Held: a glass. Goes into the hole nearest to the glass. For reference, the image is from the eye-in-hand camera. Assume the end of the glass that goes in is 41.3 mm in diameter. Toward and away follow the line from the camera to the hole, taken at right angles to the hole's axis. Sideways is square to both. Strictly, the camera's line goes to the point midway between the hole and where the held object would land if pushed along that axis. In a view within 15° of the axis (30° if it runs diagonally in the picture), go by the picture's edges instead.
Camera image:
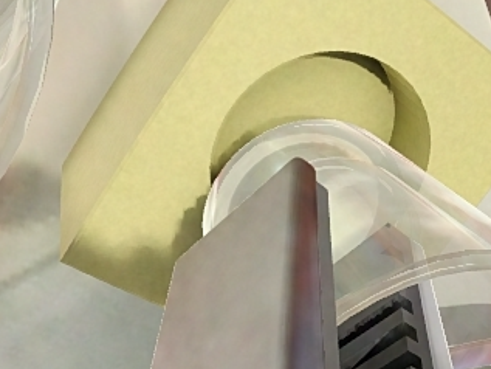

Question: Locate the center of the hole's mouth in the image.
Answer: (325, 163)

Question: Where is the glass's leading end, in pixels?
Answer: (304, 212)

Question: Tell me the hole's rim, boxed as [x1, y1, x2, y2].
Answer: [210, 51, 430, 262]

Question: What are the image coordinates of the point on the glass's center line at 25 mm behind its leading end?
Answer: (351, 290)

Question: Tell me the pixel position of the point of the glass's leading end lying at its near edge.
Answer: (251, 135)

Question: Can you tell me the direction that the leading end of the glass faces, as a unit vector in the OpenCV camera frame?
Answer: [-0.35, -0.39, 0.85]

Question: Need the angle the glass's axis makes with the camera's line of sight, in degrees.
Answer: 34°

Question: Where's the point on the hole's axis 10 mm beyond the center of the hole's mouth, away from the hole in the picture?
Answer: (343, 187)

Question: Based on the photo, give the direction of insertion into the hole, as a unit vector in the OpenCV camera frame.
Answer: [-0.35, -0.39, 0.85]

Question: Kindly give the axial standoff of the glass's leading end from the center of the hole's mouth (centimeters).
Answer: 0.35 cm

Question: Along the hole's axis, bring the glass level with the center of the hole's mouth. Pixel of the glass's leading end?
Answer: (299, 204)

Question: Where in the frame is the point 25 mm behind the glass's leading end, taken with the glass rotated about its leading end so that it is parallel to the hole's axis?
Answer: (351, 290)

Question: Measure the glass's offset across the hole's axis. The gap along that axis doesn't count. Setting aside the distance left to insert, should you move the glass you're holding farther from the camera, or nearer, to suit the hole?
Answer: Nearer

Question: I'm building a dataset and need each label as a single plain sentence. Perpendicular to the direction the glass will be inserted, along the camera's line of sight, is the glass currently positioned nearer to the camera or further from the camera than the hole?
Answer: It is positioned further from the camera.

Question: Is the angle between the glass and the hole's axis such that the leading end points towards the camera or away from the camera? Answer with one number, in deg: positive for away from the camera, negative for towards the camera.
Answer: 0
